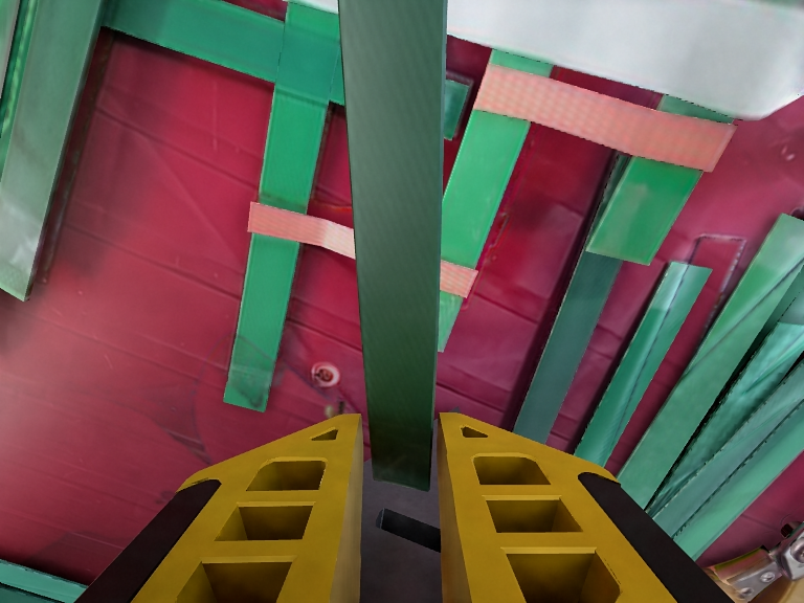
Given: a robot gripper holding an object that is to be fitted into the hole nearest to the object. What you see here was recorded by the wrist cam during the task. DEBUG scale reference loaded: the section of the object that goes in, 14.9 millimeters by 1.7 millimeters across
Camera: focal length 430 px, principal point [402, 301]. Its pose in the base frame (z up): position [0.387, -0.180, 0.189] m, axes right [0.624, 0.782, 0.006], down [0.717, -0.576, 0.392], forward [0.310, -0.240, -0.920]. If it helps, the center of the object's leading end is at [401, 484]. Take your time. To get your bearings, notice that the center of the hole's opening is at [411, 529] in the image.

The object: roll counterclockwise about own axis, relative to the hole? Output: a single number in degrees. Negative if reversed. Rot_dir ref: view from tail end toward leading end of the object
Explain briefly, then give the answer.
Across its leading end, its midline runs from [373, 477] to [429, 493]
Matched to the hole, that would run from [373, 477] to [429, 492]
So it's rolled about 0°
So: 0
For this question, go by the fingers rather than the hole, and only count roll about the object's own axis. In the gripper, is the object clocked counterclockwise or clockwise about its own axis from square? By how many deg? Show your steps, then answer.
Across its leading end, its midline runs from [373, 477] to [429, 493]
Square in the fingers, that would run from [371, 485] to [430, 483]
So it's rolled about 20° clockwise
So: 20° clockwise
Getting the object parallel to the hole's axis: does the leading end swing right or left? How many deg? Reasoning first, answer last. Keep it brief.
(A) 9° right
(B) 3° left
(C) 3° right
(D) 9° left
Leading end at [401, 484]
50 mm back along its center line: [390, 300]
If it were straight, that would be at [437, 288]
The difference has a component of 40.8 px left
At about 5.43 px/mm, that's 40.8 / 5.43 = 7.5 mm
Its tail end leans asin(7.5 / 50) = 9° that way, so its leading end points right
So: D
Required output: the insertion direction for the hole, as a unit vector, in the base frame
[0.69, -0.73, 0.00]
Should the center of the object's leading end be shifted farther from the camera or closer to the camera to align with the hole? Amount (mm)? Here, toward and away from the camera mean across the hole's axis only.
8.3 mm farther
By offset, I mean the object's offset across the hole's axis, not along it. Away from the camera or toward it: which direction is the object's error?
Toward the camera.
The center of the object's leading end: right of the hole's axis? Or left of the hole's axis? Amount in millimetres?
4.9 mm left
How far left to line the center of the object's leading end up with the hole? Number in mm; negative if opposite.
-4.9
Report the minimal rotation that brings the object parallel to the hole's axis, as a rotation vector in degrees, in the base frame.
[-5, -5, -10]
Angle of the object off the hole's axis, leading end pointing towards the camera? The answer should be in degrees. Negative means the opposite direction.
-9
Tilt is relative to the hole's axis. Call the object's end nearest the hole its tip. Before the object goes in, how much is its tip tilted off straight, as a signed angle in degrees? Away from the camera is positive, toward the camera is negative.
+9°
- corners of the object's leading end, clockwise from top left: [374, 474], [430, 490], [428, 495], [372, 479]
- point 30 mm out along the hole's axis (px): [429, 443]
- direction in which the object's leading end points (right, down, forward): [0.04, 0.87, 0.50]
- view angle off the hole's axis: 40°
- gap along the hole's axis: 23.2 mm
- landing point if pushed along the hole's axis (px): [388, 552]
